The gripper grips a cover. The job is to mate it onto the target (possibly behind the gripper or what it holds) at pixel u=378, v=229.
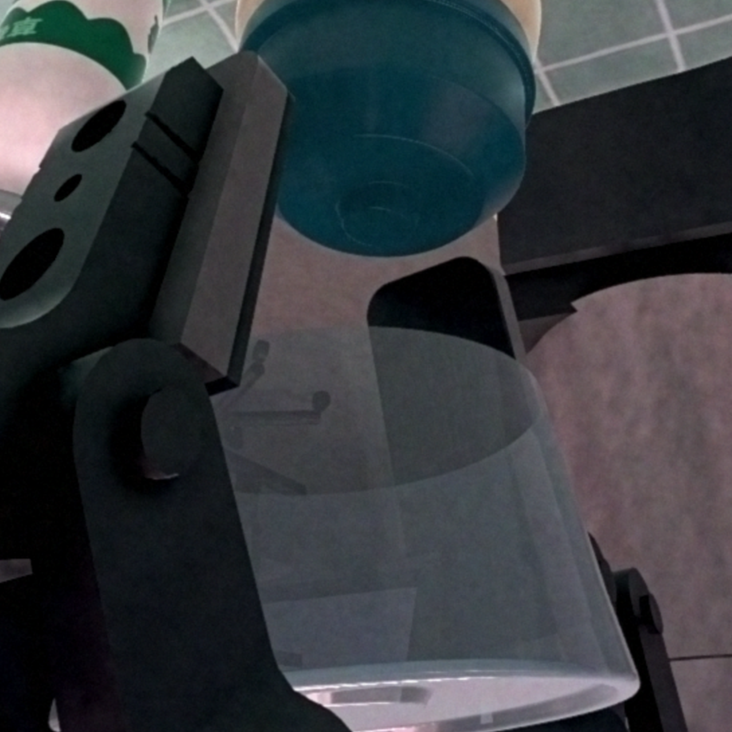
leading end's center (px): (331, 426)
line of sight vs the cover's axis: 70°
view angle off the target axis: 57°
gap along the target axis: 27.9 mm
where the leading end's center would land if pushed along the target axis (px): (347, 216)
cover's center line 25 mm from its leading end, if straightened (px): (309, 710)

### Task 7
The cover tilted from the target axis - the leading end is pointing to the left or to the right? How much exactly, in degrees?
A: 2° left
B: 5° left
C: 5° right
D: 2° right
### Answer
B

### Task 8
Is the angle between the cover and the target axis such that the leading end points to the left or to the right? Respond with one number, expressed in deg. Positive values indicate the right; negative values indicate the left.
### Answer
-5

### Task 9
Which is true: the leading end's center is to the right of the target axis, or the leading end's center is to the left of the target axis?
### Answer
left

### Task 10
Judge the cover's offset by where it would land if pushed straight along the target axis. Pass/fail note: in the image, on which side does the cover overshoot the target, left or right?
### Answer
Left

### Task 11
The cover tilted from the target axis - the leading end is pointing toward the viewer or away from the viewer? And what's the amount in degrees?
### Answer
away, 1°

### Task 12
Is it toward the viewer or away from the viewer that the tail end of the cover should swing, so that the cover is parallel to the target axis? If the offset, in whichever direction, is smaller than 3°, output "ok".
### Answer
ok

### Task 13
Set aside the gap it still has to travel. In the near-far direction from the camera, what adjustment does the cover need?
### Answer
Move it farther from the camera.
